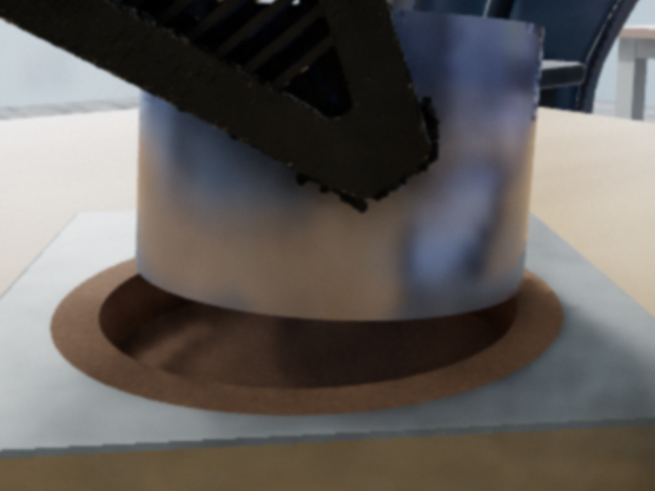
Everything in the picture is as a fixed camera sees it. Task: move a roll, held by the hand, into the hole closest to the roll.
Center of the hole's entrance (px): (310, 295)
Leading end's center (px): (331, 262)
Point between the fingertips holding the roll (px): (401, 157)
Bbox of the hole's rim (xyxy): [100, 238, 517, 387]
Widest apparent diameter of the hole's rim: 418 px
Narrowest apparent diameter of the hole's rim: 149 px
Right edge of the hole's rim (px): (512, 292)
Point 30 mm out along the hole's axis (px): (308, 155)
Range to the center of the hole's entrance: 18.0 cm
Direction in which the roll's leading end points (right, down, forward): [-0.06, 0.99, 0.12]
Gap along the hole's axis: 4.1 mm
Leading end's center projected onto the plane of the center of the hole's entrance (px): (331, 280)
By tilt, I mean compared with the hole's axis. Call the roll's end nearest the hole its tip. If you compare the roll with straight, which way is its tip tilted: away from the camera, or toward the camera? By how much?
Toward the camera, 4 degrees
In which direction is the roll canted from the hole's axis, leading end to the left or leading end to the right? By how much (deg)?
Left, 4 deg
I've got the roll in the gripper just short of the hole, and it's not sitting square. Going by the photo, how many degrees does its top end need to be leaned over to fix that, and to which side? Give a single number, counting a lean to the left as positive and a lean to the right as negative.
4°
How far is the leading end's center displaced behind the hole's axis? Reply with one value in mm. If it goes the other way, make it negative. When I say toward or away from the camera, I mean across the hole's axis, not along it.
9.8
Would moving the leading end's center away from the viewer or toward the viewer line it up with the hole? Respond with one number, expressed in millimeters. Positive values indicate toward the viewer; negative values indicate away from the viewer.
9.8
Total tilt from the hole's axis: 6 deg
